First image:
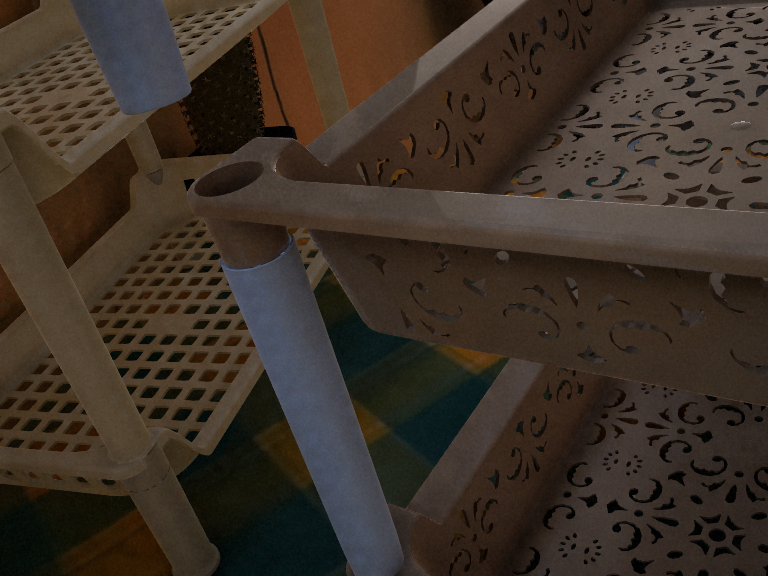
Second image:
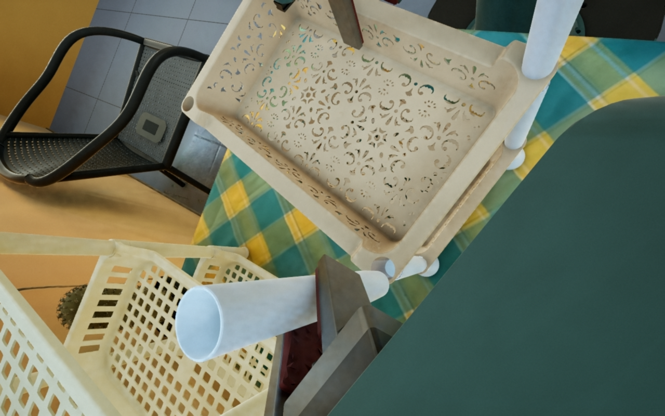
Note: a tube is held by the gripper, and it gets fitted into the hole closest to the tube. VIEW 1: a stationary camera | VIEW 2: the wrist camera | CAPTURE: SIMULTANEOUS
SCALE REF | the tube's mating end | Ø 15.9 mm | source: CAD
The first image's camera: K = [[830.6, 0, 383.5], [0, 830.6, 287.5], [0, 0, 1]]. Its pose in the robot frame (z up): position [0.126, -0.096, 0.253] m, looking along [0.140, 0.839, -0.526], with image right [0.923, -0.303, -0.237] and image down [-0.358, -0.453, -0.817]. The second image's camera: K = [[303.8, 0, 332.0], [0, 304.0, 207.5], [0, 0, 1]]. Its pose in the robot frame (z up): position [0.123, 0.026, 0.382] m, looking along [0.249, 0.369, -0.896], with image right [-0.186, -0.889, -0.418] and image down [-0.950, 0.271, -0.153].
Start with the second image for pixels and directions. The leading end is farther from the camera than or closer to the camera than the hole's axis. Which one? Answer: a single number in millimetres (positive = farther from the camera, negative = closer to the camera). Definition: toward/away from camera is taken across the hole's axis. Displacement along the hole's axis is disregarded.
-0.9
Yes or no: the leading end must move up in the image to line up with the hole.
Yes
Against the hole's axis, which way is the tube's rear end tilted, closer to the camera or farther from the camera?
Farther
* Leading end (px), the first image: (157, 101)
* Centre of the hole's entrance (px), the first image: (229, 178)
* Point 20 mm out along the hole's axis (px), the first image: (197, 94)
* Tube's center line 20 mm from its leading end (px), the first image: (119, 5)
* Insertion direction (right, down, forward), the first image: [0.24, 0.82, 0.53]
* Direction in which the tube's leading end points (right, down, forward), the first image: [0.26, 0.86, 0.45]
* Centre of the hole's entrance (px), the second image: (382, 269)
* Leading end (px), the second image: (377, 284)
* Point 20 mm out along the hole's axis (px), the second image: (373, 270)
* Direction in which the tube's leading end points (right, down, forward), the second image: [0.50, 0.13, 0.86]
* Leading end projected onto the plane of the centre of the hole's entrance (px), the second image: (386, 281)
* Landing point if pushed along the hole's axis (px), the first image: (194, 192)
